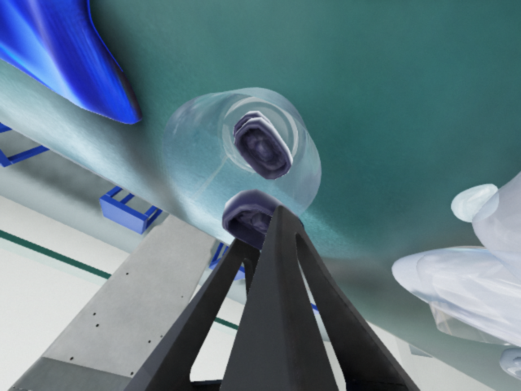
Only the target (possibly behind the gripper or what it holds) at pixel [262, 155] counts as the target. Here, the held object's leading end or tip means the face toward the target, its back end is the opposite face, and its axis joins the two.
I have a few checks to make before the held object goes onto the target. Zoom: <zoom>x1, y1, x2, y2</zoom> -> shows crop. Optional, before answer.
<zoom>140, 70, 360, 290</zoom>
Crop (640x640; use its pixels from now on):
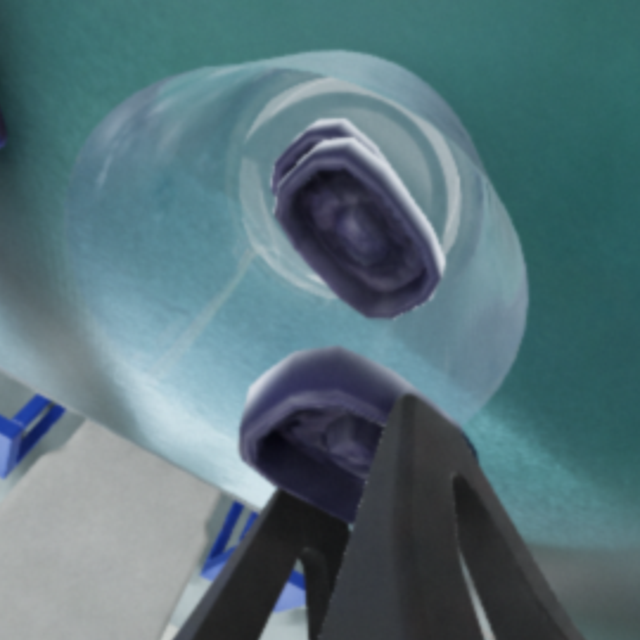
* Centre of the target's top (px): (356, 248)
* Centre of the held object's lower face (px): (365, 425)
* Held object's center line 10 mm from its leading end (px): (365, 465)
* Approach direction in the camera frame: [0.24, -0.67, 0.70]
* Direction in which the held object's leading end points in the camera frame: [0.03, -0.69, 0.72]
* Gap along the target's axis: 47 mm
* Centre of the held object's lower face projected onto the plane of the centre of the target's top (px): (401, 297)
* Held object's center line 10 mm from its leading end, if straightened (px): (354, 464)
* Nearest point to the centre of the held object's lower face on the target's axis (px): (301, 368)
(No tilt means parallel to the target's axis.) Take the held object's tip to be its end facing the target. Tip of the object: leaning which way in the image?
Left
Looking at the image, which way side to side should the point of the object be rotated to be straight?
Right
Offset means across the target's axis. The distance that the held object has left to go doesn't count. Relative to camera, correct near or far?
Near
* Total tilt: 12°
